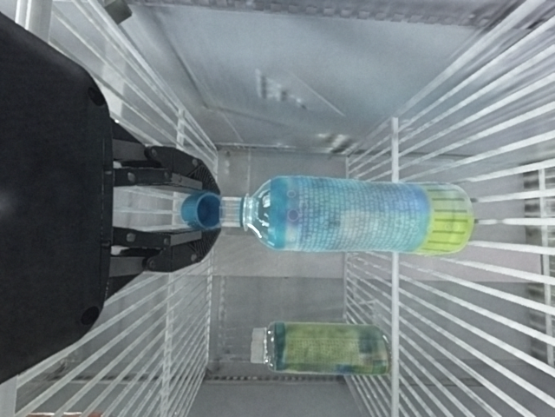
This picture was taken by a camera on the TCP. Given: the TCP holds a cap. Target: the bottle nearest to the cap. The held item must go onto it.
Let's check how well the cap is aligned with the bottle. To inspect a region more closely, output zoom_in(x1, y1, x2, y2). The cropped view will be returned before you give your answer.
zoom_in(170, 160, 270, 260)
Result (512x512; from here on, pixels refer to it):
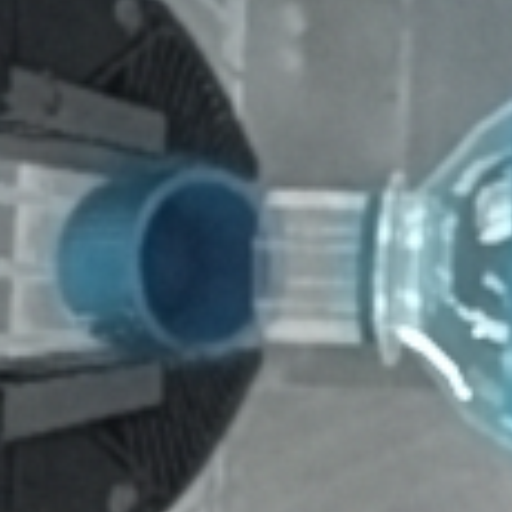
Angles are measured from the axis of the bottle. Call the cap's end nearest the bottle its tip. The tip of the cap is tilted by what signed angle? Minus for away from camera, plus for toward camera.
+32°
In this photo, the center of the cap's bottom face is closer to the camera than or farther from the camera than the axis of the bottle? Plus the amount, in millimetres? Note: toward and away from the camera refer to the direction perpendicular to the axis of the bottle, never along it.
Unclear from this view: somewhere between 14 mm closer and 0 mm. A closer look or another angle would help.
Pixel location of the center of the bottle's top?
(272, 264)
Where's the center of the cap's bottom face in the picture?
(209, 263)
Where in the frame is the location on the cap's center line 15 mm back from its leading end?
(149, 262)
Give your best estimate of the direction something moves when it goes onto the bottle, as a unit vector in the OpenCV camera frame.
[1.00, 0.04, 0.04]
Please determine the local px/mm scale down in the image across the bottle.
5.9
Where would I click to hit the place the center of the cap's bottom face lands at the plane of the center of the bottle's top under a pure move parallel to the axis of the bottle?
(268, 265)
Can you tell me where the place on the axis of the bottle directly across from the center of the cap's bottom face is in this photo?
(214, 262)
